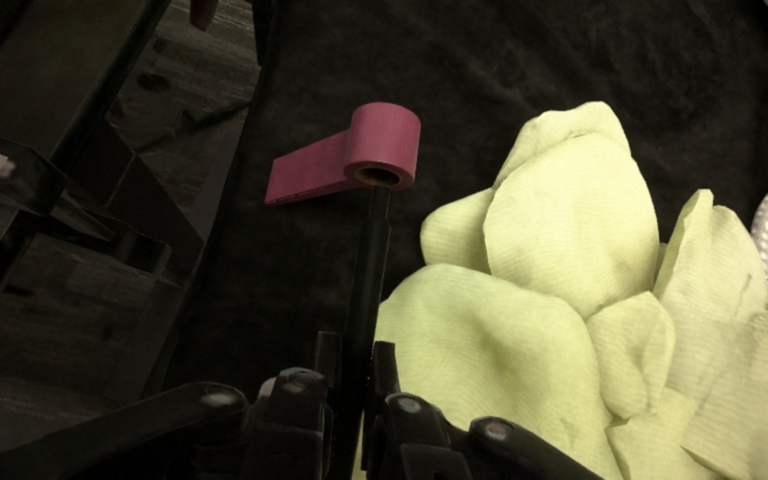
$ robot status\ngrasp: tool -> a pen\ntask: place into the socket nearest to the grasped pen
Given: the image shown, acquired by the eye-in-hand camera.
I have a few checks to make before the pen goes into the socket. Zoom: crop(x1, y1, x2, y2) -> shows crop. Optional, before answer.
crop(320, 150, 450, 280)
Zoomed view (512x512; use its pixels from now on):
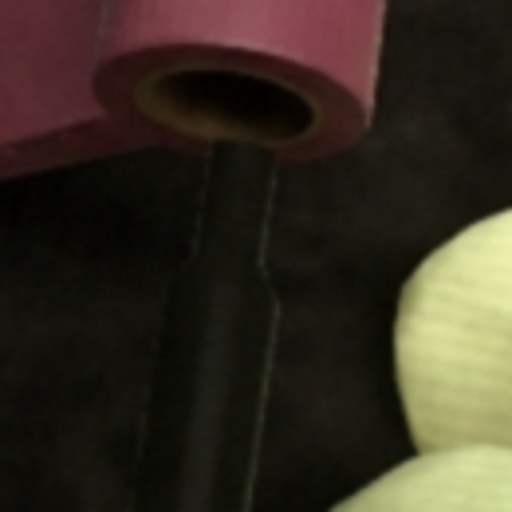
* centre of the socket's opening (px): [229, 107]
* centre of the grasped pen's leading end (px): [244, 150]
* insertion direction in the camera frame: [0.13, -0.95, 0.28]
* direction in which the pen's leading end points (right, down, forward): [0.15, -0.98, 0.14]
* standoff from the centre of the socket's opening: 5 mm
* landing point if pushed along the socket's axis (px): [251, 101]
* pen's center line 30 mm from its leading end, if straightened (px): [195, 486]

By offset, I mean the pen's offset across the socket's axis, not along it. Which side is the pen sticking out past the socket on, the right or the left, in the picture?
right

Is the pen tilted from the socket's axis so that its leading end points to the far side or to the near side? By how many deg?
near side, 8°

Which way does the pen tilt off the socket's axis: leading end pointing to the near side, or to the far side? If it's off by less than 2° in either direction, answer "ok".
near side
